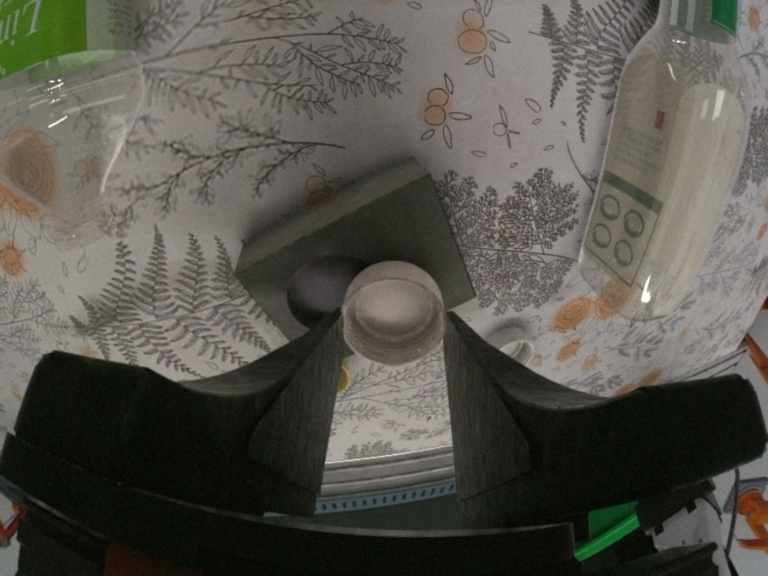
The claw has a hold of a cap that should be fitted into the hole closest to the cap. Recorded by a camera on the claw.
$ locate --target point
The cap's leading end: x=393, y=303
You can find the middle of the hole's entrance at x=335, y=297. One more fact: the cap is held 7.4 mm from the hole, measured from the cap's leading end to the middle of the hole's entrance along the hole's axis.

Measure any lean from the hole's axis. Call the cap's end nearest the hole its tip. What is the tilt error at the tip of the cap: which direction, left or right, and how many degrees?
Right, 11°

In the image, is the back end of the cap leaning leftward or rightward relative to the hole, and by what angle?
Leftward, 11°

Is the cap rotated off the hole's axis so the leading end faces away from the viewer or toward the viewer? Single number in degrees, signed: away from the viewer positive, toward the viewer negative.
+10

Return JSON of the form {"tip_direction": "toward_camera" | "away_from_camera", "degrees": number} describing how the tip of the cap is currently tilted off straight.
{"tip_direction": "away_from_camera", "degrees": 10}

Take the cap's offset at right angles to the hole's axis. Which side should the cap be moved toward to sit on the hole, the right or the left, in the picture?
left

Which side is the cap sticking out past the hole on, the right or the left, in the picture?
right

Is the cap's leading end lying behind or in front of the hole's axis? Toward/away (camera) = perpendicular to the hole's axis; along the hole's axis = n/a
Behind

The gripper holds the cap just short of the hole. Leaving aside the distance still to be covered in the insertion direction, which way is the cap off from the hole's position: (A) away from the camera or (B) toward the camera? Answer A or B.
A

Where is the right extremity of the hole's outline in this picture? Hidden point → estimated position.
x=382, y=286

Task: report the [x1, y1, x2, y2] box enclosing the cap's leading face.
[346, 259, 440, 342]

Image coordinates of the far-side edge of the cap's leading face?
x=399, y=342

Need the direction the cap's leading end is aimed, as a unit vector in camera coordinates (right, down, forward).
[0.04, -0.45, 0.89]

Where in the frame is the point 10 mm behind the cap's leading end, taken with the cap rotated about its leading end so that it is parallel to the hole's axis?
x=398, y=318

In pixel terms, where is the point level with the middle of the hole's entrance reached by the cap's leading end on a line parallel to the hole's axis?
x=390, y=293

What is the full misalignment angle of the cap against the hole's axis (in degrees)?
15
